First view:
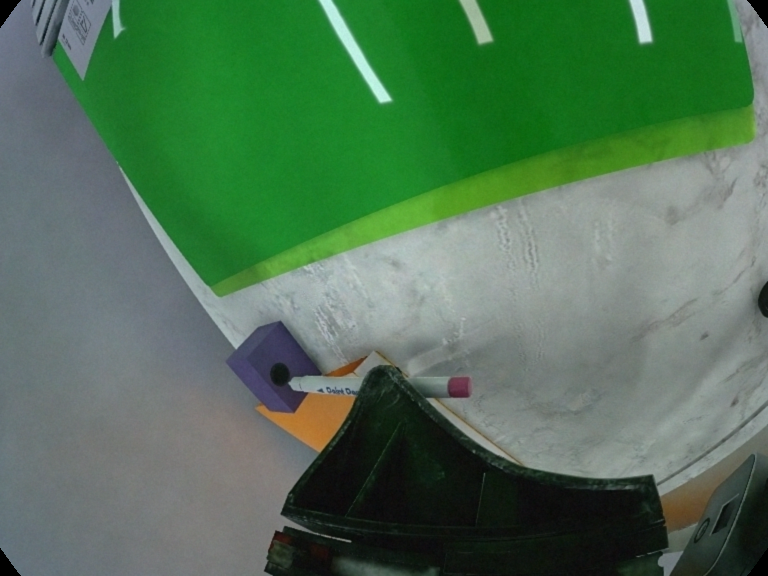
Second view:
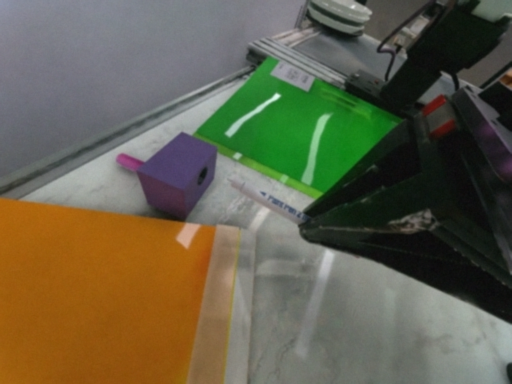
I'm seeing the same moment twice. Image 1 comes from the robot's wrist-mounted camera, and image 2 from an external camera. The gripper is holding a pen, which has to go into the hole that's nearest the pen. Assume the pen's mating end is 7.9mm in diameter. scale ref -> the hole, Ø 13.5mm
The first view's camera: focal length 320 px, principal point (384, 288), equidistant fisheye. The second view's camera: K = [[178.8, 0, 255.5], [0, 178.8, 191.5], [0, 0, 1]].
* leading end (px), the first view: (289, 383)
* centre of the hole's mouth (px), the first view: (280, 374)
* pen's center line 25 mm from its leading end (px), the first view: (319, 385)
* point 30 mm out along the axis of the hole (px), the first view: (308, 372)
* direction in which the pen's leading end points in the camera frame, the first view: [-0.85, 0.14, 0.51]
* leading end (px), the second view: (227, 177)
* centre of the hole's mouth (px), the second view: (202, 176)
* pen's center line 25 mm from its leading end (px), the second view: (256, 194)
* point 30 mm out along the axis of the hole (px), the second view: (238, 191)
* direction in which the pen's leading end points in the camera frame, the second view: [-0.87, -0.48, 0.06]
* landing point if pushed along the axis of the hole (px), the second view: (203, 167)
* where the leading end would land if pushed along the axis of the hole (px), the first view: (272, 383)

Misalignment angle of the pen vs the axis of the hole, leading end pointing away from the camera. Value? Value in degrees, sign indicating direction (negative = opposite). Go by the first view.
-6

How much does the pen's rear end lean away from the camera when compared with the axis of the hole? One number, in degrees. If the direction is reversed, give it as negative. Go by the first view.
6

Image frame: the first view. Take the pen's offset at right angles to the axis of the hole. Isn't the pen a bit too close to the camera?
Yes

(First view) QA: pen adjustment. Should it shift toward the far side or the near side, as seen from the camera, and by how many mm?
Far side, 6.5 mm

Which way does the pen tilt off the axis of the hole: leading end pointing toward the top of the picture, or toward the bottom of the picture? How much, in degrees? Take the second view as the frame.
6 deg up

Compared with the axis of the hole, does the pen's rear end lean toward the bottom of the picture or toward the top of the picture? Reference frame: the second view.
down
